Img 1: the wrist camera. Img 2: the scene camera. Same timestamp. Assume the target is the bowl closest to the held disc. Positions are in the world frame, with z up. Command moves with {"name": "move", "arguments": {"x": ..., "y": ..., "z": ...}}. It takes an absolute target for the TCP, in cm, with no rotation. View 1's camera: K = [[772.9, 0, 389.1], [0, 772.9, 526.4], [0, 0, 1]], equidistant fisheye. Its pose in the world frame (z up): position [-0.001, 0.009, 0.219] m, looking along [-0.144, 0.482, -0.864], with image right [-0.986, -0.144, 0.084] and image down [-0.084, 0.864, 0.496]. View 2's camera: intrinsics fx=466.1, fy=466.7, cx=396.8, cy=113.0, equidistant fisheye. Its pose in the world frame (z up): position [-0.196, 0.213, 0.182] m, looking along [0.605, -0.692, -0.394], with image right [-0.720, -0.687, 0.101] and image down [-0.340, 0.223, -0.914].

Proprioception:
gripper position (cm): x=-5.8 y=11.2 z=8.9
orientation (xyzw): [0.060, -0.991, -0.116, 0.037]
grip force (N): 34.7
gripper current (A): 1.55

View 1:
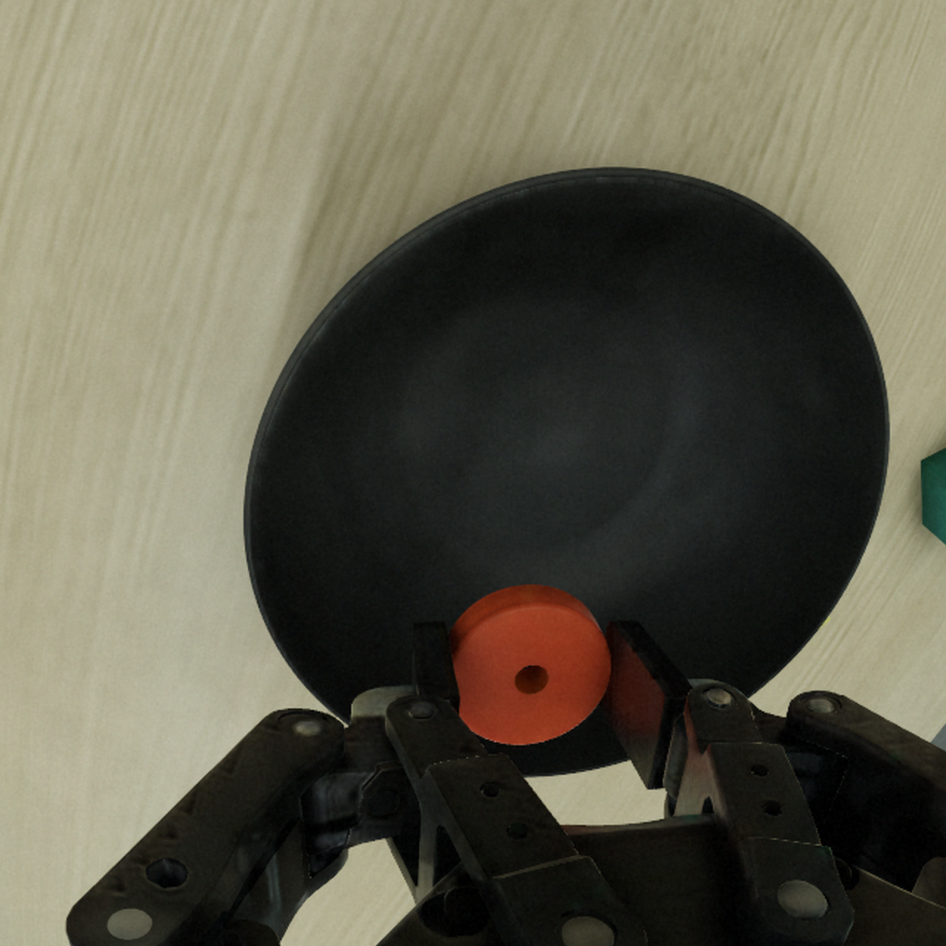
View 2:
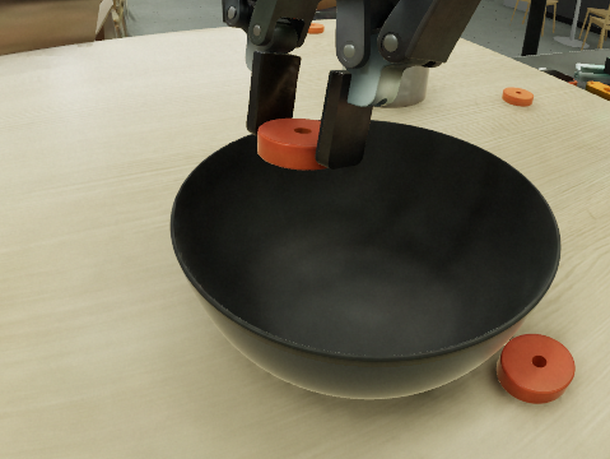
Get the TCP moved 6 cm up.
{"name": "move", "arguments": {"x": -5.8, "y": 11.2, "z": 14.9}}

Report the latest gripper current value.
1.55 A
